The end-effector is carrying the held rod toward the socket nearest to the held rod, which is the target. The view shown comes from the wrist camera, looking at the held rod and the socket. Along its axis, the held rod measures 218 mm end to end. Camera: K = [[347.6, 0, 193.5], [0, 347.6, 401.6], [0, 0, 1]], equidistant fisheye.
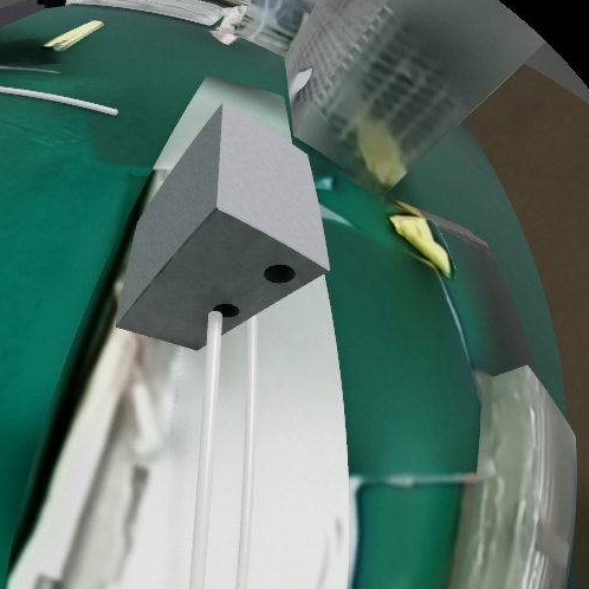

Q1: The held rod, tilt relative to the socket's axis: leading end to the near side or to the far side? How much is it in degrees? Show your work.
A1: If it were straight, the held rod would be seen about 60° from end-on
It's seen about 63° from end-on
Its tail end leans 63 - 60 = 3° to the far side, so its leading end points to the near side
=> 3° to the near side
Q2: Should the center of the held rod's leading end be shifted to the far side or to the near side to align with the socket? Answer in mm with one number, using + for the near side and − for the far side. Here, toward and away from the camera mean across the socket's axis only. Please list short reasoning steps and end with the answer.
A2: Leading end at (215, 313), socket at (226, 310)
Gap along the axis ≈ 2.9 mm
Pushed straight in, it lands at (215, 305)
Its miss has a component of 4.3 px to the near side
Scale that way ≈ 1.49 px/mm
Offset = 4.3 / 1.49 = 2.9 mm
=> -2.9
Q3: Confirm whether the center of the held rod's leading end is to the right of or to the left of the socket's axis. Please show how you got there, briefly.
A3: Leading end at (215, 313), socket at (226, 310)
Gap along the axis ≈ 2.9 mm
Pushed straight in, it lands at (215, 305)
Its miss has a component of 10.7 px left
Scale that way ≈ 2.93 px/mm
Offset = 10.7 / 2.93 = 3.7 mm
=> Left
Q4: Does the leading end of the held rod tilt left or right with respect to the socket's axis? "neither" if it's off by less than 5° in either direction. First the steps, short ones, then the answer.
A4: Leading end at (215, 313)
50 mm back along its center line: (205, 465)
If it were straight, that would be at (205, 465)
The difference has a component of 0.5 px right
At about 3.38 px/mm, that's 0.5 / 3.38 = 0.1 mm
Its tail end leans asin(0.1 / 50) = 0° that way
=> neither
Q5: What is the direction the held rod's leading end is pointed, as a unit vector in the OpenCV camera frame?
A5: [0.07, -0.98, 0.20]
